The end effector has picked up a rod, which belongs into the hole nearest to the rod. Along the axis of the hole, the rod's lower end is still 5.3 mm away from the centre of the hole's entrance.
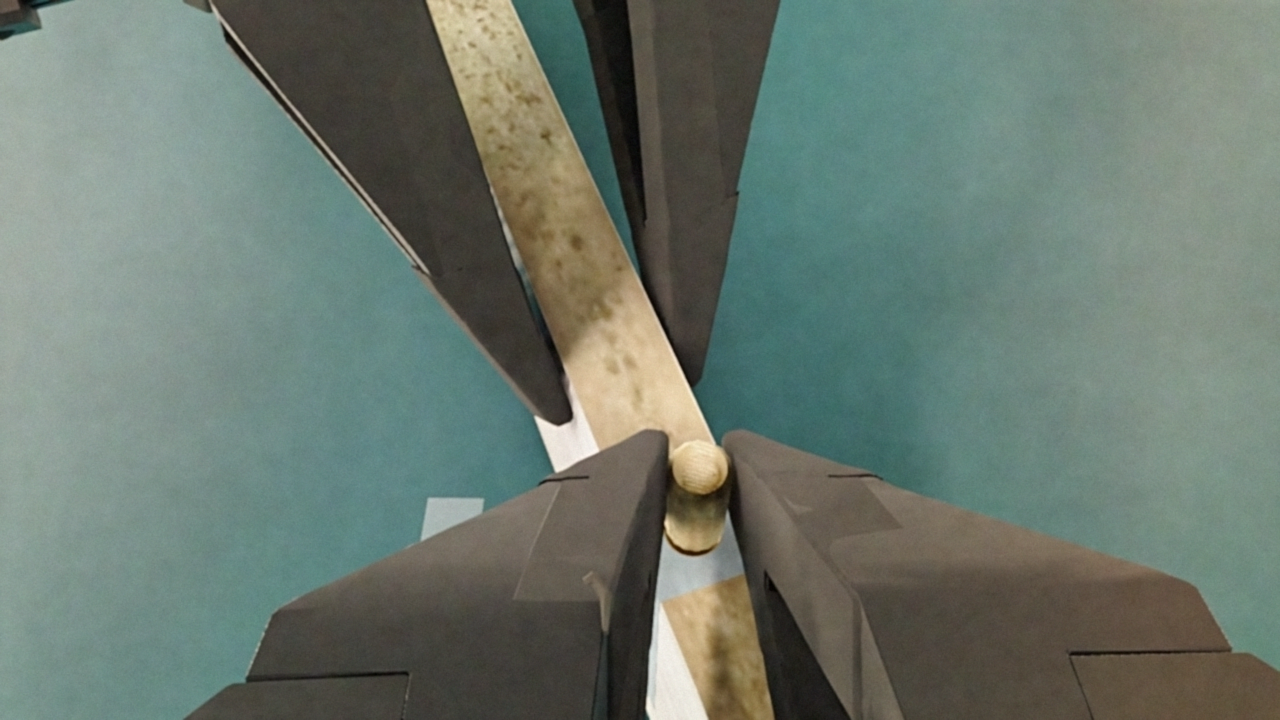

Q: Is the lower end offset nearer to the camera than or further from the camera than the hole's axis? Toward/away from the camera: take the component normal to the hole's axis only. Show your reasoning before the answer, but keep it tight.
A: Lower end at [694, 525], hole at [693, 530]
Gap along the axis ≈ 5.3 mm
Pushed straight in, it lands at [693, 542]
Its miss has a component of 12.2 px nearer to the camera
Scale that way ≈ 6.48 px/mm
Offset = 12.2 / 6.48 = 1.9 mm
Final answer: Nearer
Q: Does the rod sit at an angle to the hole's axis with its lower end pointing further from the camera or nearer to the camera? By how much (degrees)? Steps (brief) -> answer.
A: Lower end at [694, 525]
20 mm back along its center line: [699, 480]
If it were straight, that would be at [699, 449]
The difference has a component of 29.2 px nearer to the camera
At about 7.1 px/mm, that's 29.2 / 7.1 = 4.1 mm
Its rear end leans asin(4.1 / 20) = 12° that way, so its lower end points further from the camera
Final answer: Further, 12°
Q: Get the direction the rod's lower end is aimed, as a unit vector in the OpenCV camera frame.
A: [0.01, 0.38, 0.92]
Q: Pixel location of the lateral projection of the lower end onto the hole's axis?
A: [694, 512]
